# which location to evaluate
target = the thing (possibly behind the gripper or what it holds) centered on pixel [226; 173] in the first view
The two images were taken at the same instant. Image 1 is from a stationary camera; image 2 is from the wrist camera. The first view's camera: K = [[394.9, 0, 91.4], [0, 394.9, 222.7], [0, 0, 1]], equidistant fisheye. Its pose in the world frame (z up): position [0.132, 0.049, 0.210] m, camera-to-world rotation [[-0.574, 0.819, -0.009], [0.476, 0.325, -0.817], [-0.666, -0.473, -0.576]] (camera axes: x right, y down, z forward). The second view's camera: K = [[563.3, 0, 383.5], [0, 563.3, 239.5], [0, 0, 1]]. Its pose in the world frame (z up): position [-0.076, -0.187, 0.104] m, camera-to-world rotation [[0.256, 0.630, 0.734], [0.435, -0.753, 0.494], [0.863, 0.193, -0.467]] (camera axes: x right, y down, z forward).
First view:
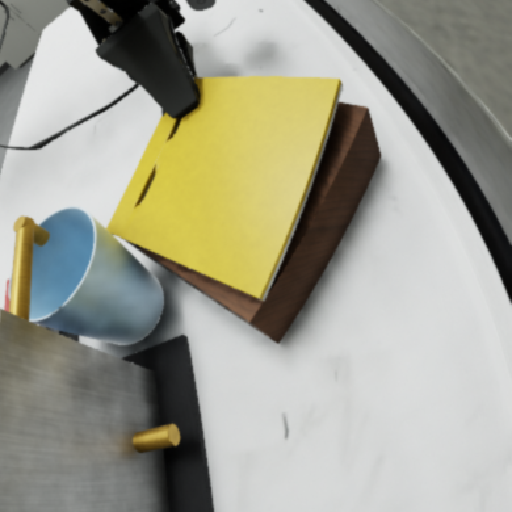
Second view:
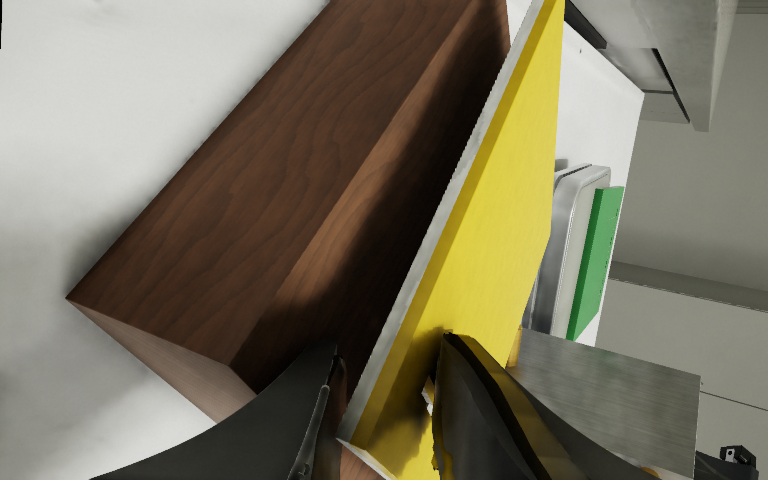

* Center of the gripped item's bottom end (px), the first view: (218, 166)
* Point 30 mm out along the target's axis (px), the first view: (201, 142)
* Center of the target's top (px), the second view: (451, 280)
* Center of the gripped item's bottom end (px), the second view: (480, 288)
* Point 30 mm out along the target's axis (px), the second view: (551, 304)
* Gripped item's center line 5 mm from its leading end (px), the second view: (496, 293)
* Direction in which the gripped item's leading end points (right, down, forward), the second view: [-0.89, -0.24, 0.38]
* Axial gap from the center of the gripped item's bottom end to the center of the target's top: 9 mm
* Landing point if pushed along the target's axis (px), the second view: (452, 281)
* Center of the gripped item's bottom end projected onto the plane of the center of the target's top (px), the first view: (225, 174)
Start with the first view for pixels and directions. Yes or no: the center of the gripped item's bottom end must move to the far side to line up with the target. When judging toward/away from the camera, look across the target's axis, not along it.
Yes
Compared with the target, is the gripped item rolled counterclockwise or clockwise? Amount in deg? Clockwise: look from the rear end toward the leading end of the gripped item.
Counterclockwise, 6°
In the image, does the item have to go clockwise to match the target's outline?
Yes.
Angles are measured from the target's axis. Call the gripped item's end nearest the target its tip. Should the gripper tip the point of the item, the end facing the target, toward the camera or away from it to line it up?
Toward the camera
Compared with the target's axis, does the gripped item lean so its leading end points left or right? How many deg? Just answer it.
Right, 5°
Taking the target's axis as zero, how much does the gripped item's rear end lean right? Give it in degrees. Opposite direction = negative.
-5
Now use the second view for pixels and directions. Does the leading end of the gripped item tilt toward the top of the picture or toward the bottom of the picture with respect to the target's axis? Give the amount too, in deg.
Up, 2°
